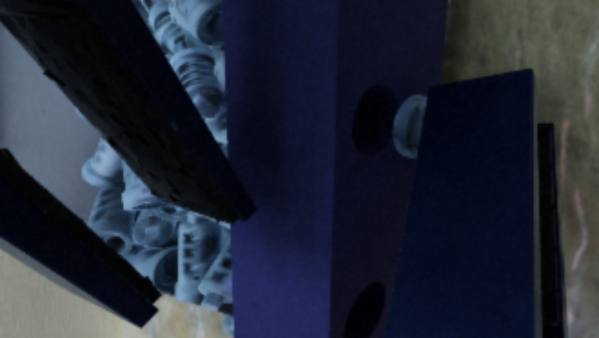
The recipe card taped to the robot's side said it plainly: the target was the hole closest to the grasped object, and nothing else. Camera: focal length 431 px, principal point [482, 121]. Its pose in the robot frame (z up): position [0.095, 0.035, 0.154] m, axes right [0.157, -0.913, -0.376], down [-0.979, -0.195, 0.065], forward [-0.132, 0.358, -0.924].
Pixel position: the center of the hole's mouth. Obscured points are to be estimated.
[376, 120]

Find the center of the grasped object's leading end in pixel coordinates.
[412, 125]

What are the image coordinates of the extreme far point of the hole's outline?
[395, 124]

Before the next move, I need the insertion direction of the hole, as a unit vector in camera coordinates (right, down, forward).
[-0.91, -0.20, 0.36]

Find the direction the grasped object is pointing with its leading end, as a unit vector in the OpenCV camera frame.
[-0.88, -0.18, 0.44]

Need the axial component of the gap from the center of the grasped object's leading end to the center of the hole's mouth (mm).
3.0 mm

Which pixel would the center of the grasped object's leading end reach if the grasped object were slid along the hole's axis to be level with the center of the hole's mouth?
[403, 123]

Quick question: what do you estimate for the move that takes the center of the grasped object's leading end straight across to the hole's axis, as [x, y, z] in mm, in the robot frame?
[1.7, 0.0, 12.8]

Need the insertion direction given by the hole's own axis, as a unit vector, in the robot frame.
[0.00, 1.00, 0.00]

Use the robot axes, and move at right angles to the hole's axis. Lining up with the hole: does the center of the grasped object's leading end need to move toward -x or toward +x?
+x

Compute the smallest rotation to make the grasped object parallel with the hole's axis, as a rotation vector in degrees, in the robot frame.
[5, 0, -1]

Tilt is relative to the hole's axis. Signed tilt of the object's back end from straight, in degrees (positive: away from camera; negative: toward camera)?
-5°

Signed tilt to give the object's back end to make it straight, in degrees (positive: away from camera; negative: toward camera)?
+5°

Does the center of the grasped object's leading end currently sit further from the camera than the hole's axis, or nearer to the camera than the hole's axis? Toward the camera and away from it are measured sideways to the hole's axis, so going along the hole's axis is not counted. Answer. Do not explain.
Further

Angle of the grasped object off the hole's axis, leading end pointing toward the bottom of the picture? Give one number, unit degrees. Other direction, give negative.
0
